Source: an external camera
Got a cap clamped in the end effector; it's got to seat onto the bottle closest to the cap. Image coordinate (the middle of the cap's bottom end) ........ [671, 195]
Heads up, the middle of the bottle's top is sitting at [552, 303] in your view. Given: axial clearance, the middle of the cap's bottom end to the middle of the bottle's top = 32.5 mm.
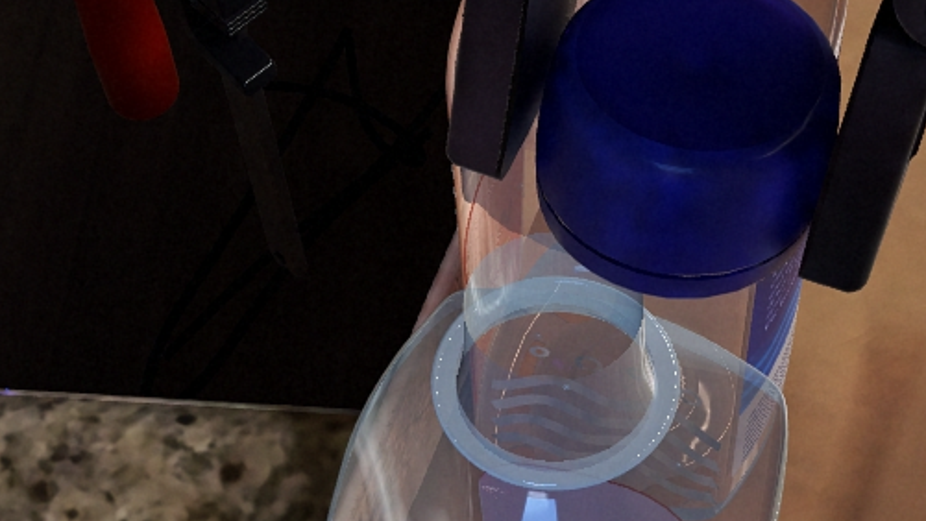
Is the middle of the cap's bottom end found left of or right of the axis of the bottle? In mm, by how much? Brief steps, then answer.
Lower end at [671, 195], bottle at [552, 303]
Gap along the axis ≈ 32.5 mm
Pushed straight on, it lands at [661, 349]
Its miss has a component of 109.9 px right
Scale that way ≈ 8.06 px/mm
Offset = 109.9 / 8.06 = 13.6 mm
Answer: right, 13.6 mm
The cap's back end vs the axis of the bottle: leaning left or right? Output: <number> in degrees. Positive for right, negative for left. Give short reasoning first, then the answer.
Lower end at [671, 195]
20 mm back along its center line: [696, 72]
If it were straight, that would be at [679, 80]
The difference has a component of 17.6 px right
At about 9.89 px/mm, that's 17.6 / 9.89 = 1.8 mm
Its back end leans asin(1.8 / 20) = 5° that way, so its lower end points left
Answer: 5
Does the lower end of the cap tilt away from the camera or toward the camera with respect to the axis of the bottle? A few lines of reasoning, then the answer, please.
If it were straight, the cap would be seen about 36° from end-on
It's seen about 40° from end-on
Its back end leans 40 - 36 = 4° away from the camera, so its lower end points toward the camera
Answer: toward
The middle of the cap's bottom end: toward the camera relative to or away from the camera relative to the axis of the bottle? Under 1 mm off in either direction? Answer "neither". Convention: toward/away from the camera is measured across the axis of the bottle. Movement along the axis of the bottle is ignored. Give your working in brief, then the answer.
Lower end at [671, 195], bottle at [552, 303]
Gap along the axis ≈ 32.5 mm
Pushed straight on, it lands at [661, 349]
Its miss has a component of 43.4 px toward the camera
Scale that way ≈ 6.68 px/mm
Offset = 43.4 / 6.68 = 6.5 mm
Answer: toward
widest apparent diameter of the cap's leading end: 276 px
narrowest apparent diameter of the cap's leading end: 207 px
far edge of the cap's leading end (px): [670, 94]
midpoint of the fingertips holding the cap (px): [677, 174]
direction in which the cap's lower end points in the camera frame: [0.04, 0.60, 0.80]
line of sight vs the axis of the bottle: 33 degrees
